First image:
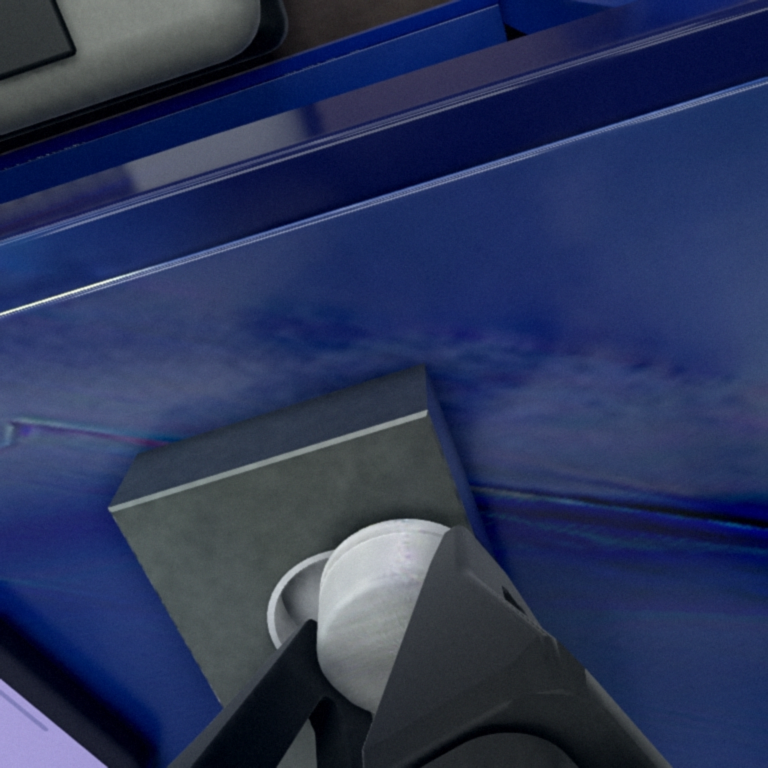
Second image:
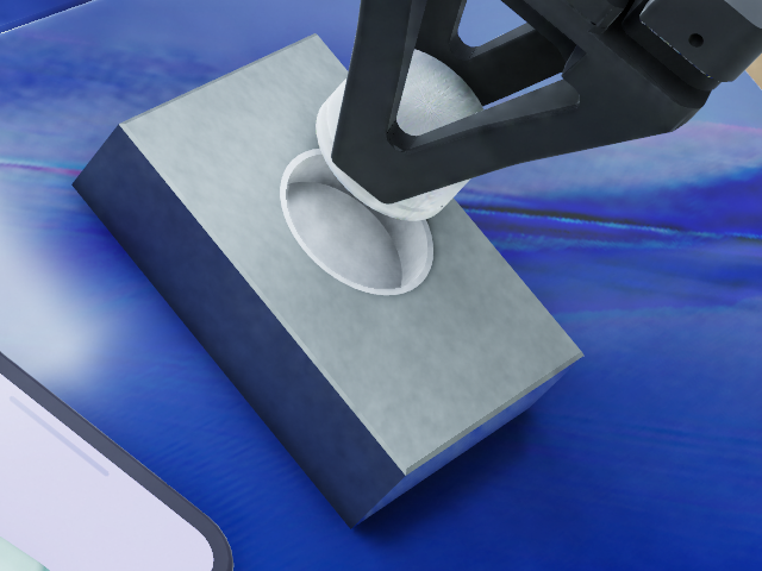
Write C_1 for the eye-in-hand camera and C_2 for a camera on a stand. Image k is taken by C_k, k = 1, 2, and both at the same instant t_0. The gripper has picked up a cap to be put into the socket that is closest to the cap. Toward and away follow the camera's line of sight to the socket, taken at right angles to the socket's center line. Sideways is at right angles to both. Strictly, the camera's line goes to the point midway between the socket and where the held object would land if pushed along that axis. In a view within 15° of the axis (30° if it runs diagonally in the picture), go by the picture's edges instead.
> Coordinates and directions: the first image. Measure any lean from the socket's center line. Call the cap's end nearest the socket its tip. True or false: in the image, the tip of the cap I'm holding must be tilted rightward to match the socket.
True
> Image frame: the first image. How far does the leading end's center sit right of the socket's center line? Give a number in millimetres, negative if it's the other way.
+9
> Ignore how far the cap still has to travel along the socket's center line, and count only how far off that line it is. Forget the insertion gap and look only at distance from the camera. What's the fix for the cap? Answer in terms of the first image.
Move it away from the camera.
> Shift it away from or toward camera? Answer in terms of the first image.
Away
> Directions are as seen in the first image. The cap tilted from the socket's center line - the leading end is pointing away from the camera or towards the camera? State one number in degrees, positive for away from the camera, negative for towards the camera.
-0.1
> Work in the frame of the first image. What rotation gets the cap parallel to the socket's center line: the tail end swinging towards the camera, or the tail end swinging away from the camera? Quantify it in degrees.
Towards, 0.1 degrees
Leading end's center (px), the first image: [405, 590]
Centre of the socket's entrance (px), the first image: [356, 621]
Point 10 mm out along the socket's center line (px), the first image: [354, 658]
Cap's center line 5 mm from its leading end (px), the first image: [406, 608]
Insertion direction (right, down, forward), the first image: [0.02, -0.43, 0.90]
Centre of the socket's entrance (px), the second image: [357, 220]
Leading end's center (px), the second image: [383, 155]
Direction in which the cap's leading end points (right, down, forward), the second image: [-0.54, 0.55, 0.64]
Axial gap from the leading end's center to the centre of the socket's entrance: 5 mm
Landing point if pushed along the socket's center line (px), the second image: [370, 169]
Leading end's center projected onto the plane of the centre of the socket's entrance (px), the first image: [405, 573]
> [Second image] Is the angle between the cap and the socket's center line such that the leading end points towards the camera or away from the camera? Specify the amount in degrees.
Towards, 1.4 degrees
